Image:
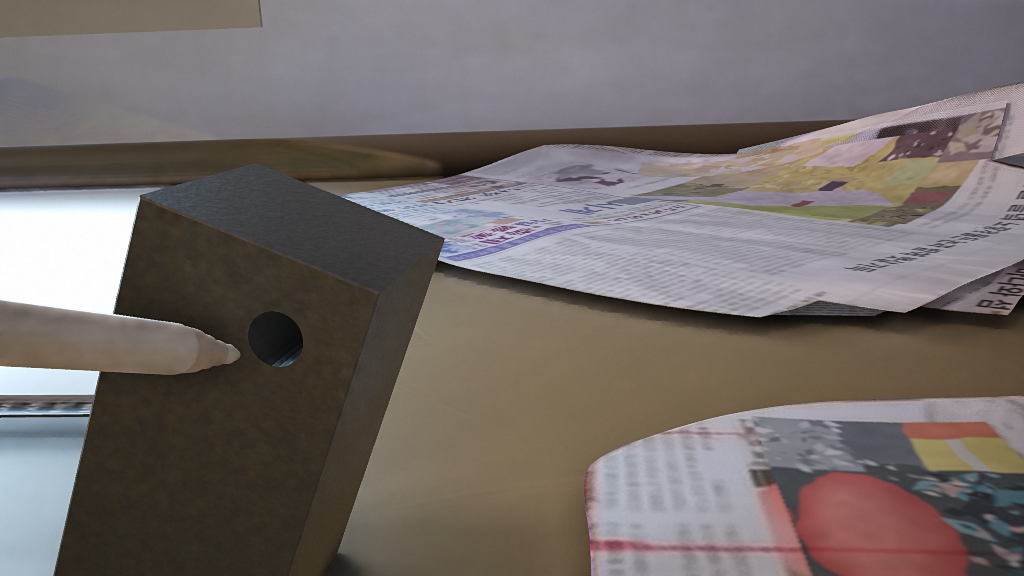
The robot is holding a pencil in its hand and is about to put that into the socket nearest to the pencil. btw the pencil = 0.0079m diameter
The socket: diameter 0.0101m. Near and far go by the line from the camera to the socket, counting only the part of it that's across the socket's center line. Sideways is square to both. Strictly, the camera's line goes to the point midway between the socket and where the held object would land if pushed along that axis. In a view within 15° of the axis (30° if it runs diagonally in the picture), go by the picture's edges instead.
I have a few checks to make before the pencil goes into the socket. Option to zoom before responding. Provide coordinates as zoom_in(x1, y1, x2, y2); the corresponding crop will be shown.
zoom_in(80, 280, 350, 550)
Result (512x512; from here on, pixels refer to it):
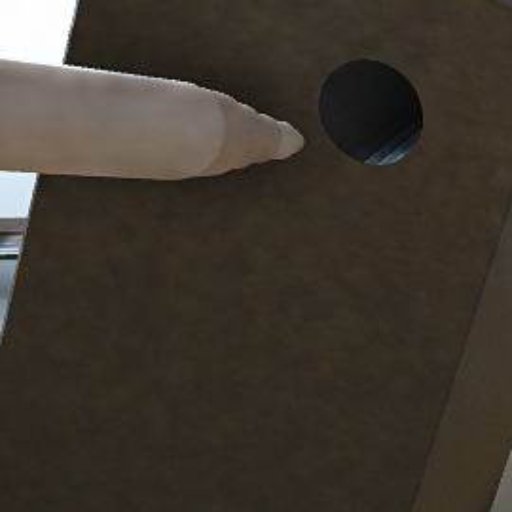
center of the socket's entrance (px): (370, 112)
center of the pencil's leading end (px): (298, 142)
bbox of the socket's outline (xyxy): [319, 59, 423, 164]
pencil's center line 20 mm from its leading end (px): (162, 129)
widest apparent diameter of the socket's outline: 112 px
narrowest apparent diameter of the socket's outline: 98 px
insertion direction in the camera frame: [0.17, -0.26, 0.95]
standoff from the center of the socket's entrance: 2.5 mm
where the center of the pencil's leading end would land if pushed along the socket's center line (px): (310, 133)
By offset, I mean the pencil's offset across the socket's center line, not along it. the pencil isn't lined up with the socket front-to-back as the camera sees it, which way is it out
back, away from the camera
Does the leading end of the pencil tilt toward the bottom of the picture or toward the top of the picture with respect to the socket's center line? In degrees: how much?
down, 21°
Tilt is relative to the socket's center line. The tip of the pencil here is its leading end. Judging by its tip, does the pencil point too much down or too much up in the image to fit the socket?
down
